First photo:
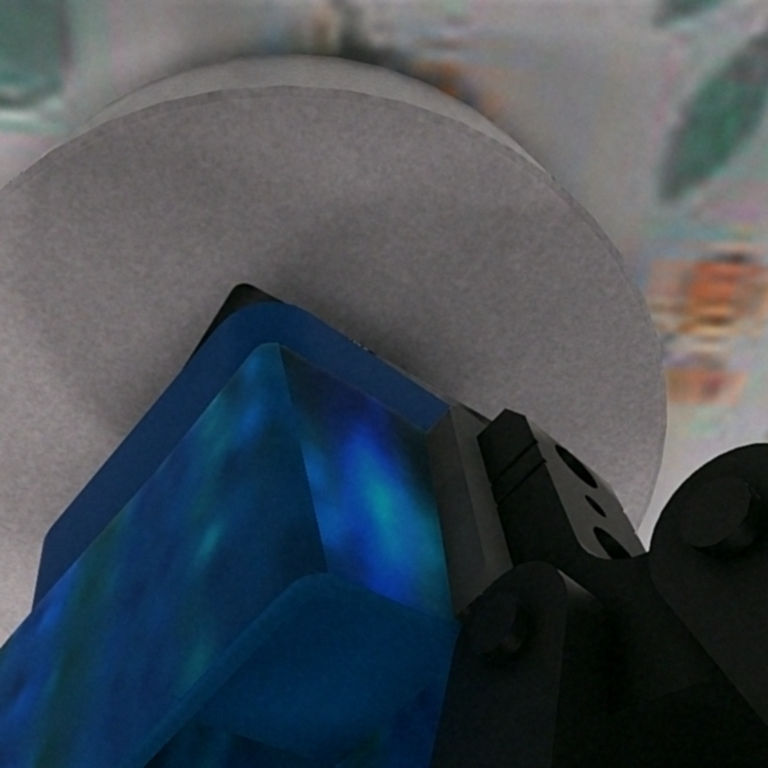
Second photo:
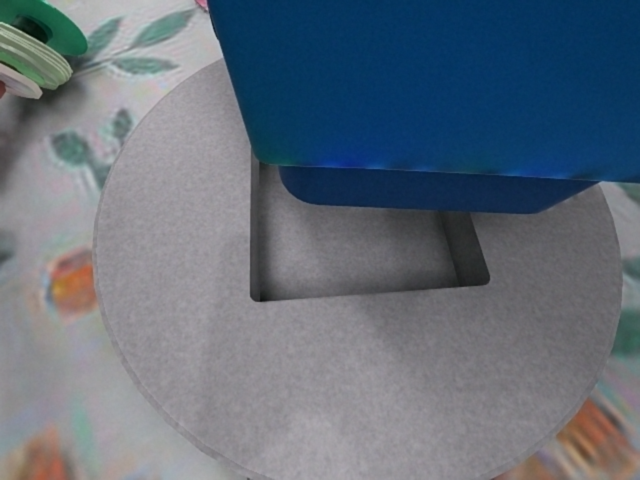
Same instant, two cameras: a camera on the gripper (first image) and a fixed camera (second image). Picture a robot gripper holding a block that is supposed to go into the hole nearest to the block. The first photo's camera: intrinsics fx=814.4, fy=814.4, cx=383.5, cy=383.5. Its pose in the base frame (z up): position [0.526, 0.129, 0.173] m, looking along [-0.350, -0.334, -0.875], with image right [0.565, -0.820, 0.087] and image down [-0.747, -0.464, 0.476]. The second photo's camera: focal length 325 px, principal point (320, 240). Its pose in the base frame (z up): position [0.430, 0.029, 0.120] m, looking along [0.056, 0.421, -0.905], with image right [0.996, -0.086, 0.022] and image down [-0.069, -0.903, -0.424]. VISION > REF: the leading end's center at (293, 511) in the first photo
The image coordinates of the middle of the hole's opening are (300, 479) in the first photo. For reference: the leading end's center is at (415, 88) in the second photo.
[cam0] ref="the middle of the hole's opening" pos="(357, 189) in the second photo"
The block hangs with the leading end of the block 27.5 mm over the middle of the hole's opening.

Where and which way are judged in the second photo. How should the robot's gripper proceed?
Tilt the block's rear end 3° left and 9° farther from the camera, pivoting on its leading end. Roll it 7° counterclockwise, as seen from its rear end. Shift the block 0.0070 m left and 0.0113 m closer to the camera. Then guide it straight in.
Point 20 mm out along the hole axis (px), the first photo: (300, 546)
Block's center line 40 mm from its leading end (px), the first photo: (336, 741)
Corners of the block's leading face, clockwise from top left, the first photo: (257, 277), (542, 465), (318, 673), (20, 562)
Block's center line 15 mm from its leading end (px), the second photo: (441, 27)
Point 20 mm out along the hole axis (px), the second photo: (368, 141)
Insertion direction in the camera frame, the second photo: [-0.02, 0.42, 0.91]
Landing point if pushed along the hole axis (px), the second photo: (389, 165)
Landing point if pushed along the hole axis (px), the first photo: (295, 421)
